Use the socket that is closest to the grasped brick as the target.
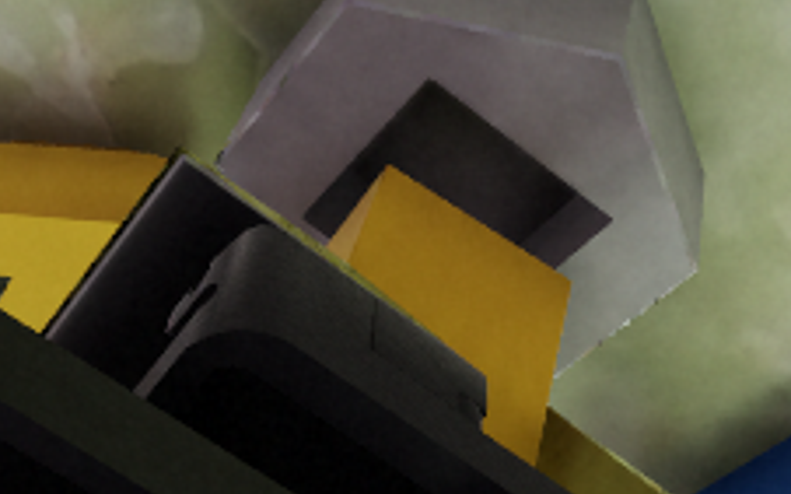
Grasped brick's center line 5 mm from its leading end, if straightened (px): (419, 310)

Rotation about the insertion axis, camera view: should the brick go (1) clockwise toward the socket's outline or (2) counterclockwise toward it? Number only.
1

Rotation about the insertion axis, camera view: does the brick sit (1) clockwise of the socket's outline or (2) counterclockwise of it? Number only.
2
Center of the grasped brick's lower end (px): (425, 288)

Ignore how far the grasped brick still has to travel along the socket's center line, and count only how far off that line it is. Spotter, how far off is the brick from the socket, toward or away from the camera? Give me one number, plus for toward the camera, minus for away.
-12.1 mm

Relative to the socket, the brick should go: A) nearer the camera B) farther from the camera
A
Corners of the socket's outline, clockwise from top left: (429, 76), (614, 220), (471, 339), (300, 217)
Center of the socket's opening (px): (452, 218)
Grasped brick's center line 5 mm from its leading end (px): (418, 310)
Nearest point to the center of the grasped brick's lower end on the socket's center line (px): (449, 229)

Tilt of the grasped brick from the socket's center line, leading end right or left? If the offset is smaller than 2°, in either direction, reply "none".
none
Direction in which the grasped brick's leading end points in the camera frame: [0.20, -0.66, 0.72]

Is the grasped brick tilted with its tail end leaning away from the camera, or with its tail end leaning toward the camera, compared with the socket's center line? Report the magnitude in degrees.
0.2° toward

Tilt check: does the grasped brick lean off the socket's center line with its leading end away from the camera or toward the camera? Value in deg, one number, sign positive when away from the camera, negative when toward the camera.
0.2
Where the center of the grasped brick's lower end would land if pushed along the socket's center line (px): (429, 277)

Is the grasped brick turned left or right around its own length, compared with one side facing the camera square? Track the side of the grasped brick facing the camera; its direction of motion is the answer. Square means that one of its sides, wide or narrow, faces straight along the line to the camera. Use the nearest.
Right
